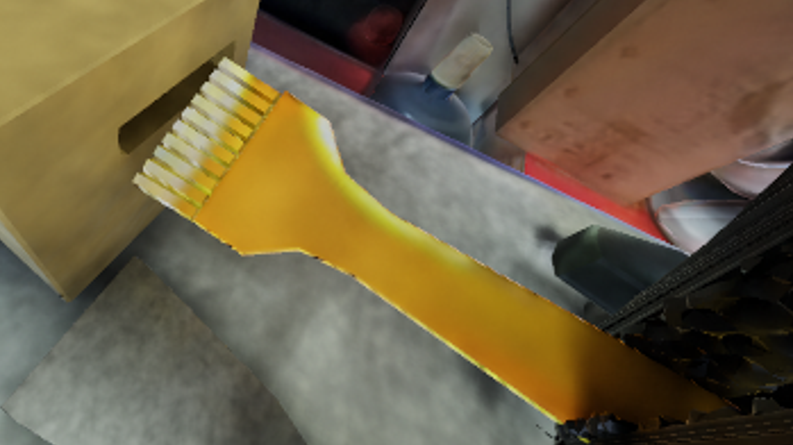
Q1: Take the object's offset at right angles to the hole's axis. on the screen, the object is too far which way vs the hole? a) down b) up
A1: a

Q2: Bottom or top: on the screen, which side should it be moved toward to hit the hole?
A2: top

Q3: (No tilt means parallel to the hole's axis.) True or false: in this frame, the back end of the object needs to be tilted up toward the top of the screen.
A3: False

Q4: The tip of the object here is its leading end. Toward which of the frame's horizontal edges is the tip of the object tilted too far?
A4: Toward the bottom edge

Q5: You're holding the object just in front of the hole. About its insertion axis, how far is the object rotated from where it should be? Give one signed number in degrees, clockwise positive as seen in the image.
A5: -26°

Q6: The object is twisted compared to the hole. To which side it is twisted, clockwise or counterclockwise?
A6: Counterclockwise

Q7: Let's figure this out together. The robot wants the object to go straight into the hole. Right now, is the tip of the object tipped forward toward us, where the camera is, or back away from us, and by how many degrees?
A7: Back away from us, 3 degrees.

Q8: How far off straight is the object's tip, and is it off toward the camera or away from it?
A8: 3°, away from the camera

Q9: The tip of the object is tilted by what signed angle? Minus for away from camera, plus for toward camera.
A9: -3°

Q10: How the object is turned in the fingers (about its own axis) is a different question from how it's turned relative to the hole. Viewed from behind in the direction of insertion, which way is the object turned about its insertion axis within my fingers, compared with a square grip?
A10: Anticlockwise

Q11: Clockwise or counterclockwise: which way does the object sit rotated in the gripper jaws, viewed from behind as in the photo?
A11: Counterclockwise

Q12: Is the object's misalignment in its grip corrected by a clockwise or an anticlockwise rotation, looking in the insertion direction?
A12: Clockwise
